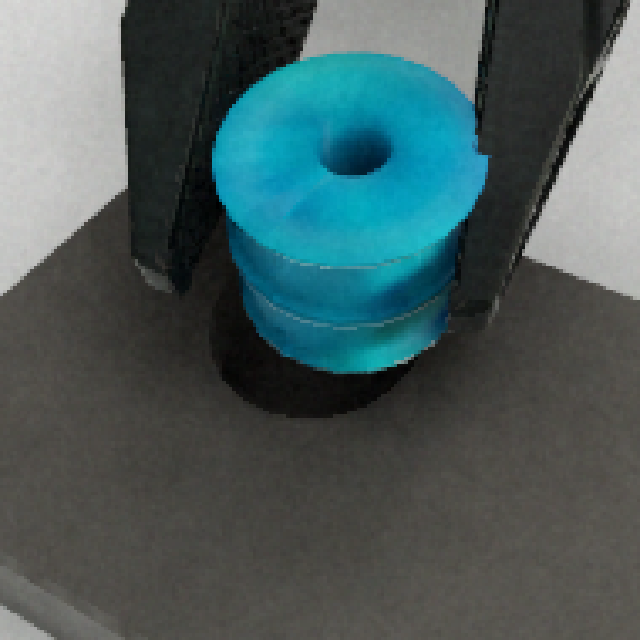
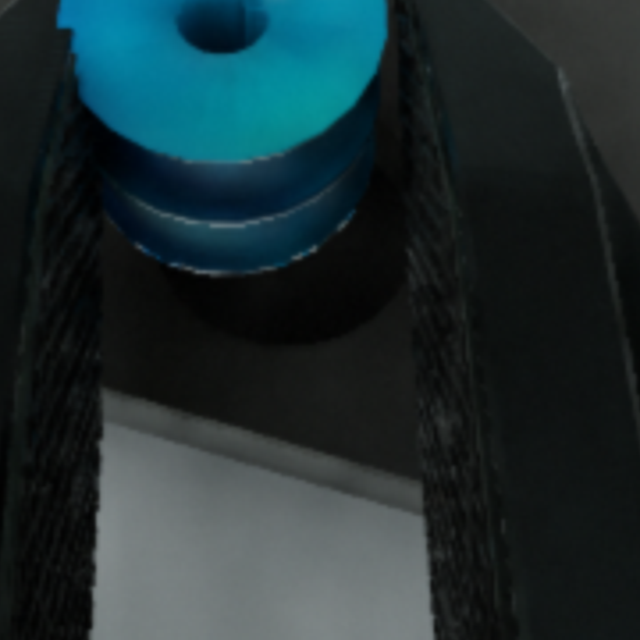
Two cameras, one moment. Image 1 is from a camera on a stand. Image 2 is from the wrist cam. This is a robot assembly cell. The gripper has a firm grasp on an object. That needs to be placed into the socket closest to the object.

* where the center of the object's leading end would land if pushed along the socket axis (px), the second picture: [235, 191]
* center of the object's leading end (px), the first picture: [357, 261]
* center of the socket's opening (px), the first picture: [320, 317]
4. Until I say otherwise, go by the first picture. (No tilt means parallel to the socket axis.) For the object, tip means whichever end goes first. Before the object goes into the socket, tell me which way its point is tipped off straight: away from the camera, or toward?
Away
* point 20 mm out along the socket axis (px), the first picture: [316, 170]
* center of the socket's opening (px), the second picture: [286, 209]
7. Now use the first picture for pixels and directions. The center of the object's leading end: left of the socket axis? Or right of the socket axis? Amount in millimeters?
3.5 mm right
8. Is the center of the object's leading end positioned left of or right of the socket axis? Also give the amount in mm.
3.5 mm right
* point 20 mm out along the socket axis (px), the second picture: [287, 113]
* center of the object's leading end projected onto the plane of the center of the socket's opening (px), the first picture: [356, 335]
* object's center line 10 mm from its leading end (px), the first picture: [355, 195]
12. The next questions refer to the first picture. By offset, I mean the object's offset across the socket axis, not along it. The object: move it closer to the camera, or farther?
Farther
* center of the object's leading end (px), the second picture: [231, 141]
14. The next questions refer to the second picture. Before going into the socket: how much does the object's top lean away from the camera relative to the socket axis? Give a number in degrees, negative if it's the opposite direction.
8
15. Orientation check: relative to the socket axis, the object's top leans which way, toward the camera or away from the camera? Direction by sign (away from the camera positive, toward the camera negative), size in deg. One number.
8
